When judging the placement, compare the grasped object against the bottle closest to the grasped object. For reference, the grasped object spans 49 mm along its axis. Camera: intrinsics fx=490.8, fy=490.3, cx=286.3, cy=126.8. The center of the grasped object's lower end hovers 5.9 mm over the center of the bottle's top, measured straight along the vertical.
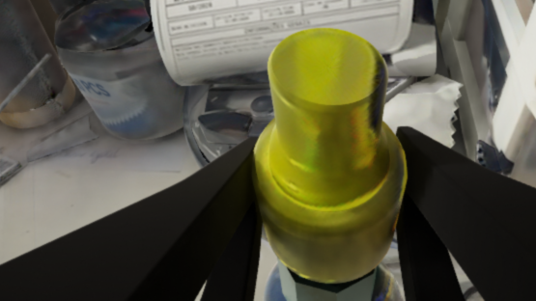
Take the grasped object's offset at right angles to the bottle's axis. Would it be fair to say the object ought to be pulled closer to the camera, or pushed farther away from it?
pulled
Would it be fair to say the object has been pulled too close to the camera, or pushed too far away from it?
pushed
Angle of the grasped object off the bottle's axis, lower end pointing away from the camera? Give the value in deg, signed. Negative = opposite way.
7
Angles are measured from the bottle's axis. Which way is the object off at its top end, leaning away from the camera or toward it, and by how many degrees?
Toward the camera, 7°
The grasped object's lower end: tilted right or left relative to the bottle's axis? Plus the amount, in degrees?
0°
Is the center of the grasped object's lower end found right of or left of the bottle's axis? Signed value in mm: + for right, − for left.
-0.1
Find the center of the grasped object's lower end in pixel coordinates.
(328,219)
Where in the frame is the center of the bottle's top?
(328,242)
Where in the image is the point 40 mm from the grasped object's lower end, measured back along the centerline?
(327,104)
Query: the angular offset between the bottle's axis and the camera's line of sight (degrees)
30°
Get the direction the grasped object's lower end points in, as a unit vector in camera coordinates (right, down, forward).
[0.07, 0.59, 0.80]
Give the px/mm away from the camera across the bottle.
3.9
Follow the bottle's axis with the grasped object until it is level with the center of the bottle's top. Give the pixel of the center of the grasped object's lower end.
(328,234)
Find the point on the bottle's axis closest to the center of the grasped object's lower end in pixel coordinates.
(328,228)
